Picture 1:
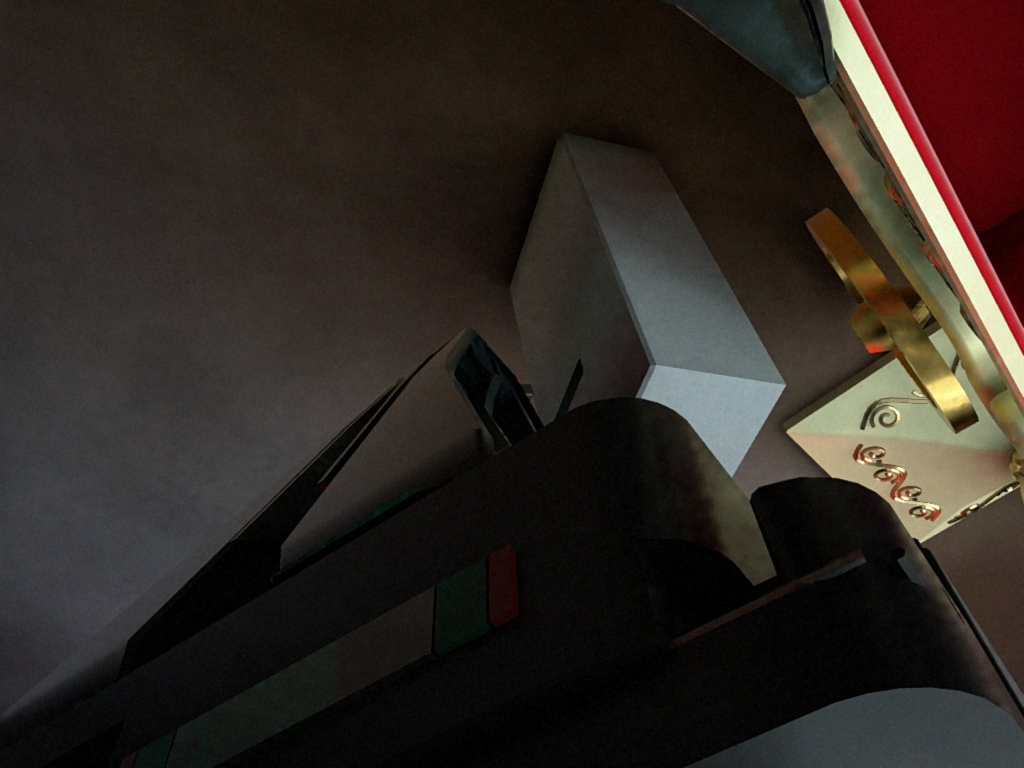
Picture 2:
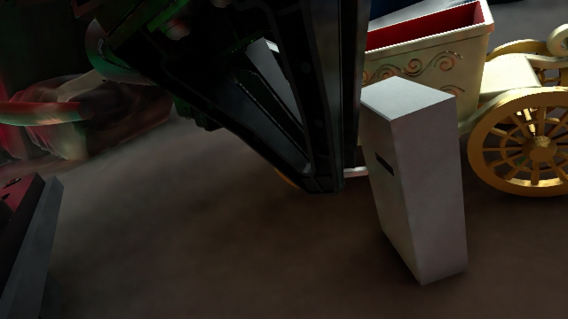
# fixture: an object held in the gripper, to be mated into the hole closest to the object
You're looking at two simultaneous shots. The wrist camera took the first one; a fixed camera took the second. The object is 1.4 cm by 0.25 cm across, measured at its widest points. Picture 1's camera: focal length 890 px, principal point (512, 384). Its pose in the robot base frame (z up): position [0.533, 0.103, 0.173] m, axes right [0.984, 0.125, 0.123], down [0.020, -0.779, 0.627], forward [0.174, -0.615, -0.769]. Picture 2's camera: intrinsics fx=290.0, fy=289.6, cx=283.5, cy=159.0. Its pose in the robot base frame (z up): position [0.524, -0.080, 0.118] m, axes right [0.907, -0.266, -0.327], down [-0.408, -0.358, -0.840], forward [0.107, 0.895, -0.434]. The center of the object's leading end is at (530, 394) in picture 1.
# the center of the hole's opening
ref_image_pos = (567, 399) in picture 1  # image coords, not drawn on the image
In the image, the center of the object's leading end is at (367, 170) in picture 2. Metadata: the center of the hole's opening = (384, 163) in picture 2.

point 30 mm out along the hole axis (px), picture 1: (396, 375)
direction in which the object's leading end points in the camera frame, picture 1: [0.88, 0.02, 0.47]
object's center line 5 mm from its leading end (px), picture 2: (354, 172)
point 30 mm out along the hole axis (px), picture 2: (309, 191)
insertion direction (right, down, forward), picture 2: [0.94, -0.35, -0.03]
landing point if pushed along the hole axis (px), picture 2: (384, 164)
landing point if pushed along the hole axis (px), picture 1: (567, 399)
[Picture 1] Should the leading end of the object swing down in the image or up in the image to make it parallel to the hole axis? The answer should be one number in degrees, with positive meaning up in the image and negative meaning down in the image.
-6
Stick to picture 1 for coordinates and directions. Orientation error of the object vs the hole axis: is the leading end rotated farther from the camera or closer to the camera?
farther
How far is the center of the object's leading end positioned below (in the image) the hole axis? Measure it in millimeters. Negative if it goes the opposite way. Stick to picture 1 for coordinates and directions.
0.0
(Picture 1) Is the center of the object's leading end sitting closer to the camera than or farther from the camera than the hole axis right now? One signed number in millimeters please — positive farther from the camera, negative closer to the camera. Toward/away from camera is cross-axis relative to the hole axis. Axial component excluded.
0.3
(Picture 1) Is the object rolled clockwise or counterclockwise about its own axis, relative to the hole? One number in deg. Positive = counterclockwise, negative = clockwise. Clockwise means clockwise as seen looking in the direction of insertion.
-11
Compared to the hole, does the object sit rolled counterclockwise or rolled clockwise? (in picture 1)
clockwise
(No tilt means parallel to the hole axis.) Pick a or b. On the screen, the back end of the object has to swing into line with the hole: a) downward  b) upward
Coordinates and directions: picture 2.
a
